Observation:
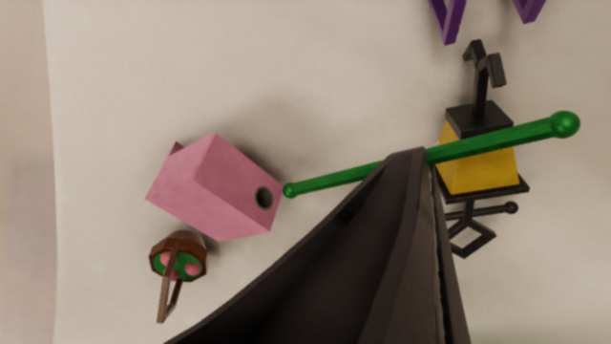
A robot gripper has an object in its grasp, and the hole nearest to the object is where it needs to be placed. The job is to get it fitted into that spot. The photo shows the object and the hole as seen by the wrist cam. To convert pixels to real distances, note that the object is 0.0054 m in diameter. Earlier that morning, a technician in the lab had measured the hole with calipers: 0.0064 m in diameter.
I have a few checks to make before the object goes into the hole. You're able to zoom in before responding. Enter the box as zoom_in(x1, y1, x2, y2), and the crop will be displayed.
zoom_in(210, 120, 350, 260)
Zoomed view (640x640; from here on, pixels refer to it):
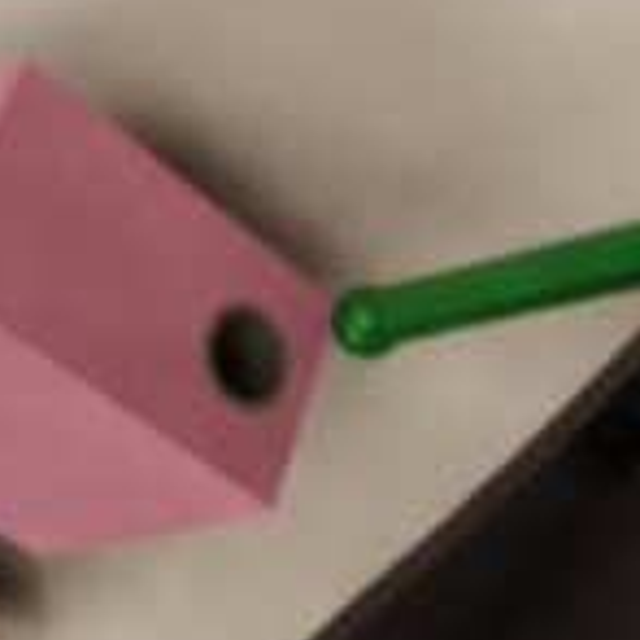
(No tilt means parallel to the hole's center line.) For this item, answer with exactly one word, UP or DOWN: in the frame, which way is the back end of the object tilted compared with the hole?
DOWN
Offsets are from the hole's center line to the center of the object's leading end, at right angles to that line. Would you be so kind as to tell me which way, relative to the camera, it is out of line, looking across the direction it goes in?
Away from the camera
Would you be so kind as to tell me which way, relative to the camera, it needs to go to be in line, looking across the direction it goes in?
Toward the camera
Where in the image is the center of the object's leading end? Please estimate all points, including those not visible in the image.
[341, 327]
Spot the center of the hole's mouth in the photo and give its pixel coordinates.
[247, 356]
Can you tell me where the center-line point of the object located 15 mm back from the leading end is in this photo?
[502, 288]
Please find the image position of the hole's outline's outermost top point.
[235, 312]
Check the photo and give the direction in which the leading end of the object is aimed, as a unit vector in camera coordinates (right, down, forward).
[-0.75, 0.21, 0.63]
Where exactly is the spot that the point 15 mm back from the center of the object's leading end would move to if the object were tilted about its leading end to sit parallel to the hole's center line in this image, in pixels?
[500, 282]
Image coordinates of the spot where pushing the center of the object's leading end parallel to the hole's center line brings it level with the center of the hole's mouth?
[307, 337]
